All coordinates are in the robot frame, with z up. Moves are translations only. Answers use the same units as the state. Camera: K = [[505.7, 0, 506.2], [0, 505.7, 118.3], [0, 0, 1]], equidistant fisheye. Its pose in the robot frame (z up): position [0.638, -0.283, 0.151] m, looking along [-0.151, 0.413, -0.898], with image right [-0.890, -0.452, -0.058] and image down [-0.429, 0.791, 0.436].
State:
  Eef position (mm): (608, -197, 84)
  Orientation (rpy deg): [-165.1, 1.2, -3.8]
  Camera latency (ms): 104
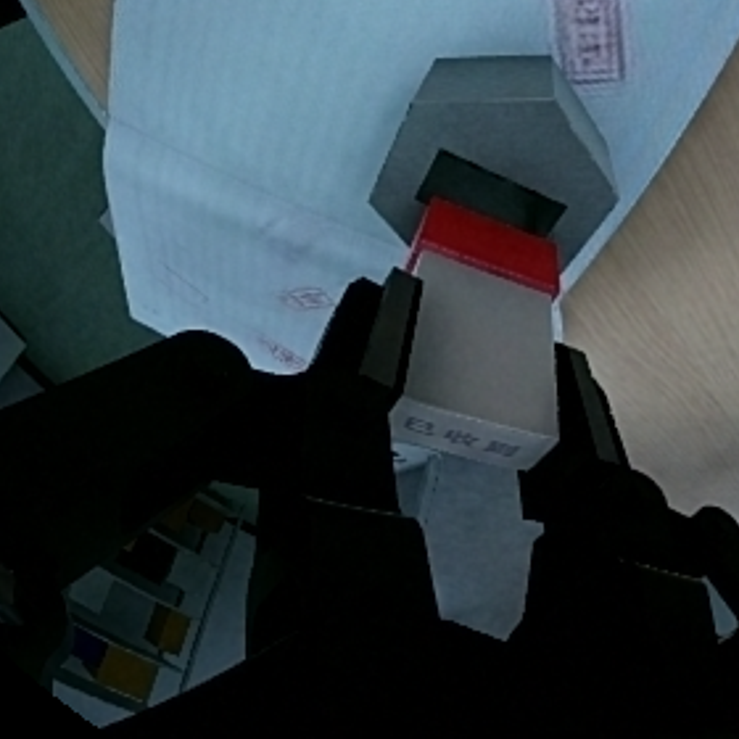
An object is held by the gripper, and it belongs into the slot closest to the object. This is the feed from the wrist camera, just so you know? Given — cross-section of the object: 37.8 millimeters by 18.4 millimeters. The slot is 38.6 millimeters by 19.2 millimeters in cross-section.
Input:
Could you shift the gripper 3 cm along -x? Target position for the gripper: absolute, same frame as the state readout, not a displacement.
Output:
(578, -197, 84)
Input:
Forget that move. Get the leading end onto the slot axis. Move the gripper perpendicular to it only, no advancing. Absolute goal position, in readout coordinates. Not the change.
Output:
(612, -209, 84)
